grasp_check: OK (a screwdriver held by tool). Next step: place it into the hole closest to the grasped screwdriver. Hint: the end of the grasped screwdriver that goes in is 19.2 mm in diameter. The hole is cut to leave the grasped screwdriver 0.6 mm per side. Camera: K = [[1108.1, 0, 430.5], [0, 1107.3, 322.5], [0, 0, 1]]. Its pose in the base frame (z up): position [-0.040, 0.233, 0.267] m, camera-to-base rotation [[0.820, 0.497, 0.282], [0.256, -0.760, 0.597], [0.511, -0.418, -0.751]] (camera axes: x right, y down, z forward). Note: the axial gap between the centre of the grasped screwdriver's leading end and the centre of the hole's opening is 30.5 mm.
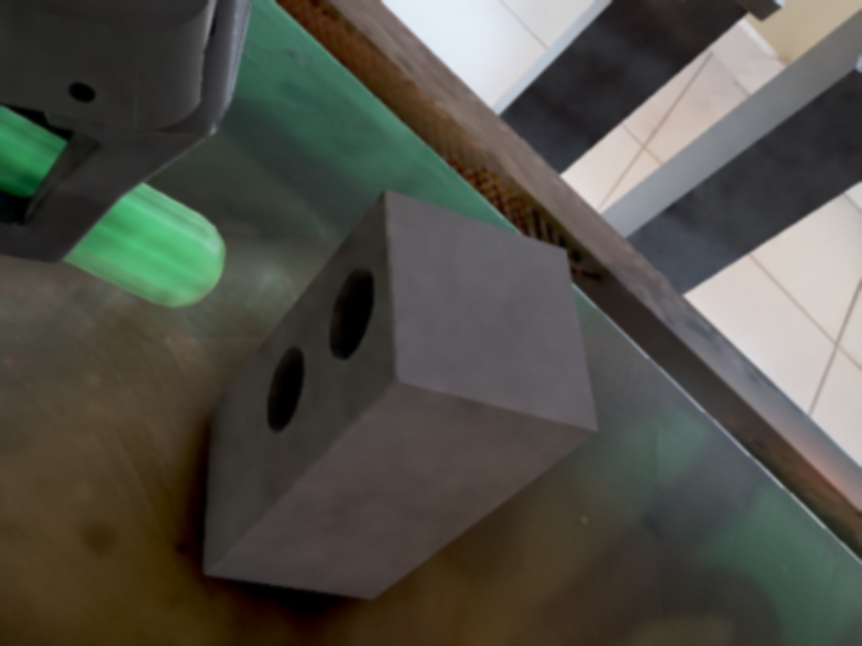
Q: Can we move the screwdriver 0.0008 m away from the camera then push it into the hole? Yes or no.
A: No. That move goes the wrong way. Tilt the screwdriver's back end 11° down in the image and 11° away from the camera, pivoting on its leading end. Shift the screwdriver 0.0008 m toward the camera. Then push it straight in.
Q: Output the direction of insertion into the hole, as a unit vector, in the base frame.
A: [0.95, 0.30, 0.00]
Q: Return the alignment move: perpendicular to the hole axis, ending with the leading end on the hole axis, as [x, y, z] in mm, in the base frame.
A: [0.0, -0.1, 0.8]
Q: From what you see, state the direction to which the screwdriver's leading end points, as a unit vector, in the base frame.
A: [0.94, 0.24, -0.26]
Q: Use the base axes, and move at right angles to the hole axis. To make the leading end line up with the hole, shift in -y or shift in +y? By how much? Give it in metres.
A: -y, 0.0001 m
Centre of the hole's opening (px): (351, 313)
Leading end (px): (212, 276)
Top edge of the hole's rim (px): (364, 265)
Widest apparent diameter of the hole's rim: 97 px
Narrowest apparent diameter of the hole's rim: 38 px
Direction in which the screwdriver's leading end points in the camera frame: [0.70, 0.39, 0.60]
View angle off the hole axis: 67°
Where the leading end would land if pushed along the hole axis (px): (349, 314)
